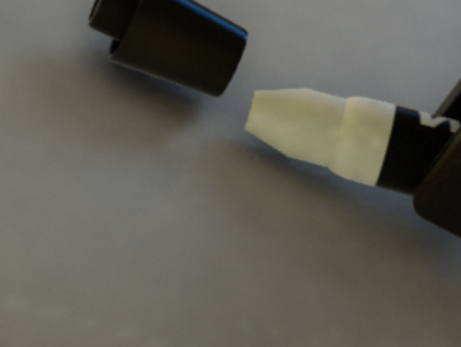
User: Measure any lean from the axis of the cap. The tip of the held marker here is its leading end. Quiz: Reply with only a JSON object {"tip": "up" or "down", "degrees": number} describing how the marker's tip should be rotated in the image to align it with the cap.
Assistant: {"tip": "up", "degrees": 9}
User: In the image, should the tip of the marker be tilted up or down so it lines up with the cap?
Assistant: up
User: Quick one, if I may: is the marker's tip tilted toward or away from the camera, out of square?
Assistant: Away
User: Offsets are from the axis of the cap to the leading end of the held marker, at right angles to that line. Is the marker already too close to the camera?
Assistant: Yes
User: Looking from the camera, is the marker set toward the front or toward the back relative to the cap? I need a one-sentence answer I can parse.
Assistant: It is set toward the front.
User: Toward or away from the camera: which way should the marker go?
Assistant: Away from the camera
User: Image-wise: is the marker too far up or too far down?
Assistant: Too far down
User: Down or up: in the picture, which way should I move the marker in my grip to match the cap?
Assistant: up
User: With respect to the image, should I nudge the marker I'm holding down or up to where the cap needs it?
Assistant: up
